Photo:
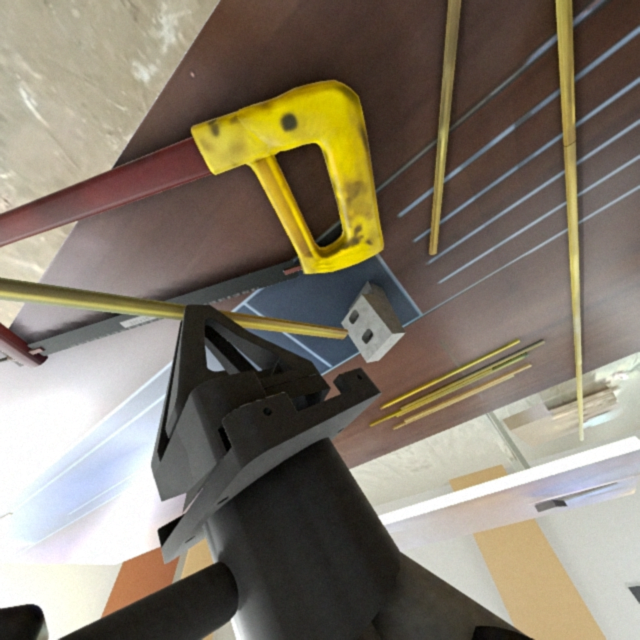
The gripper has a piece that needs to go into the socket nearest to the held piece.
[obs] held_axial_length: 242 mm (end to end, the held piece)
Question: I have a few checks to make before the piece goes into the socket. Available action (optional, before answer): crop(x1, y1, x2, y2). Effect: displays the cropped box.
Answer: crop(310, 270, 410, 370)
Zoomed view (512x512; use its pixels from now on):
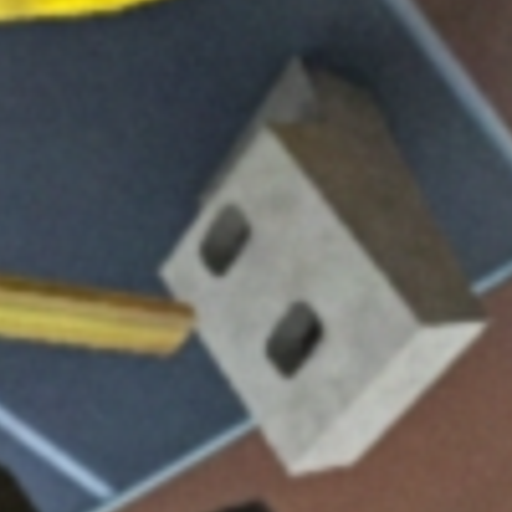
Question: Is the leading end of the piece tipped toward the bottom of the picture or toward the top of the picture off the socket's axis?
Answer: down
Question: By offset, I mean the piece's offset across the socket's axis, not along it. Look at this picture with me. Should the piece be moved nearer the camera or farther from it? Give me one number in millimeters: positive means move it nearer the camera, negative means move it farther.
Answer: -3.4 mm
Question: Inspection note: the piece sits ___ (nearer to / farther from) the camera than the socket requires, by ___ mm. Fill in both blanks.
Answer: Nearer to, 3.4 mm
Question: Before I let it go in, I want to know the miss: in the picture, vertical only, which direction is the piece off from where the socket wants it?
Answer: Up
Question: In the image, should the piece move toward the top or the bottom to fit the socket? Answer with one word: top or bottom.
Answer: bottom
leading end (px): (178, 329)
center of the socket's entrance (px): (293, 339)
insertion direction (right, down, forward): [0.79, -0.02, 0.61]
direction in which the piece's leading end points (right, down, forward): [0.79, 0.13, 0.61]
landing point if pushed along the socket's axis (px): (305, 319)
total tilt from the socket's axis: 8.6°
